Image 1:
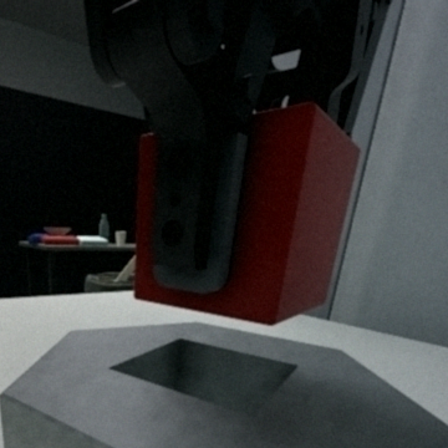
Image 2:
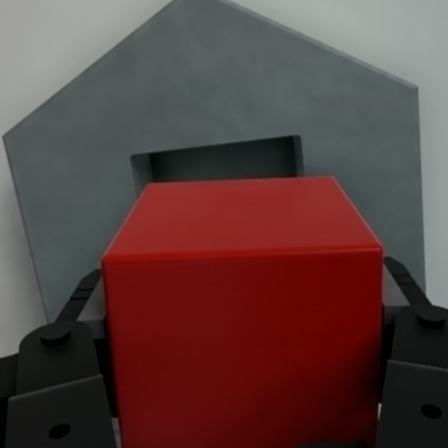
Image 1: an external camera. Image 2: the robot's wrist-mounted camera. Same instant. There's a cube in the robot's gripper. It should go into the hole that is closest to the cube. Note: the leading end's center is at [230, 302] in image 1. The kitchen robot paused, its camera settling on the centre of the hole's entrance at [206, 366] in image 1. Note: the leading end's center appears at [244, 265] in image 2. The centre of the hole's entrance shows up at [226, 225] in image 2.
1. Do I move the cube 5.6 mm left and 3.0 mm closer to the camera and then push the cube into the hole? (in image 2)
Not yet. Turn the cube 4.9° counterclockwise, as seen from its back end. Then make that move, and push it straight in.
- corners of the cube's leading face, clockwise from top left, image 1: [131, 299], [205, 287], [325, 305], [273, 327]
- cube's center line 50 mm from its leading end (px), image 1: [252, 141]
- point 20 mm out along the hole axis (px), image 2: [224, 249]
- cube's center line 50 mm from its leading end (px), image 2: [248, 377]
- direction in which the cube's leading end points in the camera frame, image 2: [-0.04, -0.25, 0.97]
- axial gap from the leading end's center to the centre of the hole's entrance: 24.2 mm
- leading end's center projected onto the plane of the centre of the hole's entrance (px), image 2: [243, 234]
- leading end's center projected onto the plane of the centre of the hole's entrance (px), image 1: [221, 365]

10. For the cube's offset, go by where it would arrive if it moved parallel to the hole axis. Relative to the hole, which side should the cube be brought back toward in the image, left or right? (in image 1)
Left

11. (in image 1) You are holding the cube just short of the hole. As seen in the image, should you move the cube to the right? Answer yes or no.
No

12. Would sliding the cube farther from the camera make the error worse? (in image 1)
Yes

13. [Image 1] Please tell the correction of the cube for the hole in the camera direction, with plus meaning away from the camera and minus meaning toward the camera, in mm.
-3.3 mm
